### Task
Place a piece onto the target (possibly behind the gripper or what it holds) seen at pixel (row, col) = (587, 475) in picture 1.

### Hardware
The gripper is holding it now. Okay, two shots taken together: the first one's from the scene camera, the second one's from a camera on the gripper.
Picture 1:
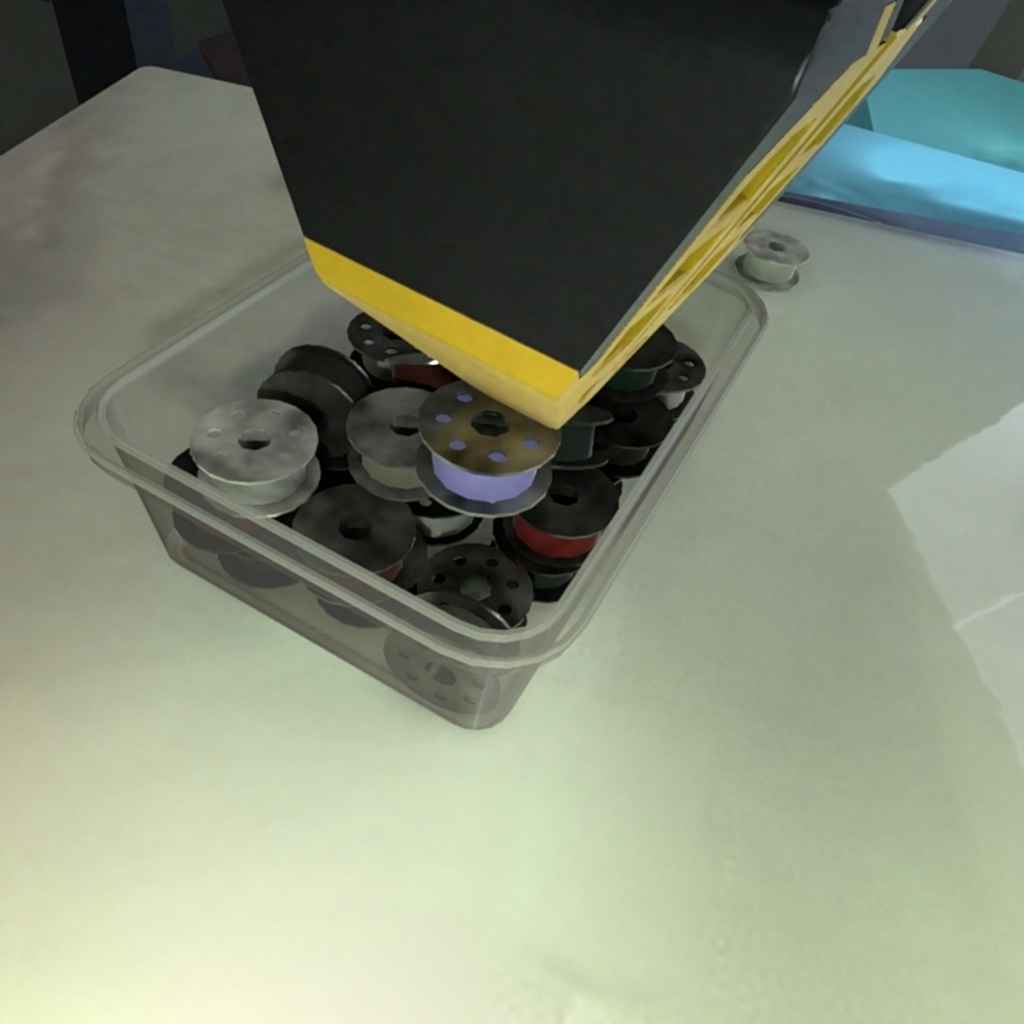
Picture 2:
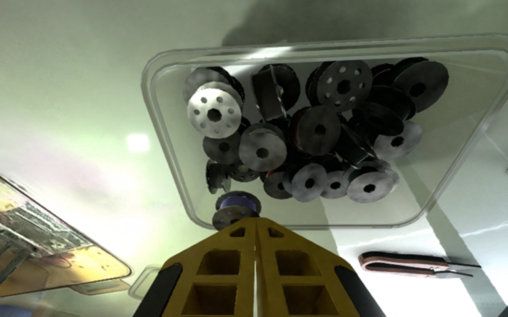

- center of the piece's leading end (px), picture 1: (484, 467)
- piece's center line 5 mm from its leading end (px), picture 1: (487, 442)
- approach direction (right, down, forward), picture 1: [-0.12, 0.67, 0.73]
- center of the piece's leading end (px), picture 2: (238, 206)
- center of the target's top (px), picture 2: (243, 169)
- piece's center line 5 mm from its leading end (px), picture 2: (237, 215)
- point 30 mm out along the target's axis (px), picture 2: (238, 210)
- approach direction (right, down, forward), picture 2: [0.03, -0.59, 0.80]
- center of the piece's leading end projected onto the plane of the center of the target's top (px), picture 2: (243, 166)
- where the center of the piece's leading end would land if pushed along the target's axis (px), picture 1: (468, 583)
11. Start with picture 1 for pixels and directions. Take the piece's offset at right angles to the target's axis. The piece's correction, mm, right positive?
1.5 mm
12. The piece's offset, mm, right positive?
-1.5 mm
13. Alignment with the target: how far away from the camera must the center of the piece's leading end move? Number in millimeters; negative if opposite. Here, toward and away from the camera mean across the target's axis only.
-0.7
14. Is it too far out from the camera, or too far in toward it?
Too far out from the camera, 0.7 mm.
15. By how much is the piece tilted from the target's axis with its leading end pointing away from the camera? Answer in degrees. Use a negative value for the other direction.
-0.7
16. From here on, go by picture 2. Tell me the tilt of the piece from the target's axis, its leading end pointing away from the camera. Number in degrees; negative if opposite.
0.1
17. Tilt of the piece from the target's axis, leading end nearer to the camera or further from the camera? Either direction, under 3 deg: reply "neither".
neither
